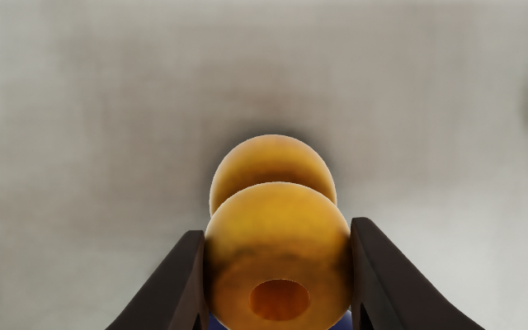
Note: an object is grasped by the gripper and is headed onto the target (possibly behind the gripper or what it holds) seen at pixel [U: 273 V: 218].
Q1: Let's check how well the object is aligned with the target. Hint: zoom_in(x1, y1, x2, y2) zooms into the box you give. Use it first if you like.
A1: zoom_in(140, 60, 400, 320)
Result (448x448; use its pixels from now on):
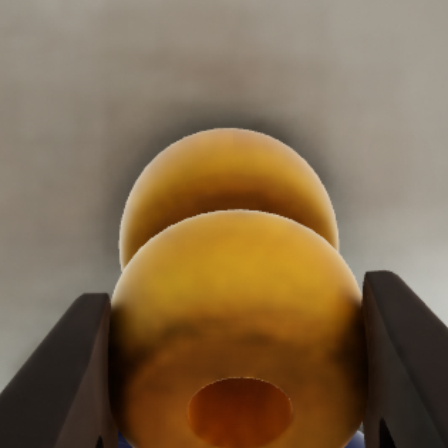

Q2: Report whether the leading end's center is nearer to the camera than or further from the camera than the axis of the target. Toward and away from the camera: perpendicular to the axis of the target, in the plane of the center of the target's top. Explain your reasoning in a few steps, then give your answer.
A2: Leading end at [235, 291], target at [229, 272]
Gap along the axis ≈ 10.5 mm
Pushed straight on, it lands at [233, 251]
Its miss has a component of 20.6 px nearer to the camera
Scale that way ≈ 7.27 px/mm
Offset = 20.6 / 7.27 = 2.8 mm
Answer: Nearer

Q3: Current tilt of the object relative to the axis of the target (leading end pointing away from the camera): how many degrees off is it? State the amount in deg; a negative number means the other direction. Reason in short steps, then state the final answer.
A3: Leading end at [235, 291]
10 mm back along its center line: [237, 354]
If it were straight, that would be at [237, 336]
The difference has a component of 20.2 px further from the camera
At about 8.21 px/mm, that's 20.2 / 8.21 = 2.5 mm
Its rear end leans asin(2.5 / 10) = 14° that way, so its leading end points nearer to the camera
Answer: -14
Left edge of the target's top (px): [128, 276]
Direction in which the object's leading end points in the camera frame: [-0.01, -0.59, 0.81]
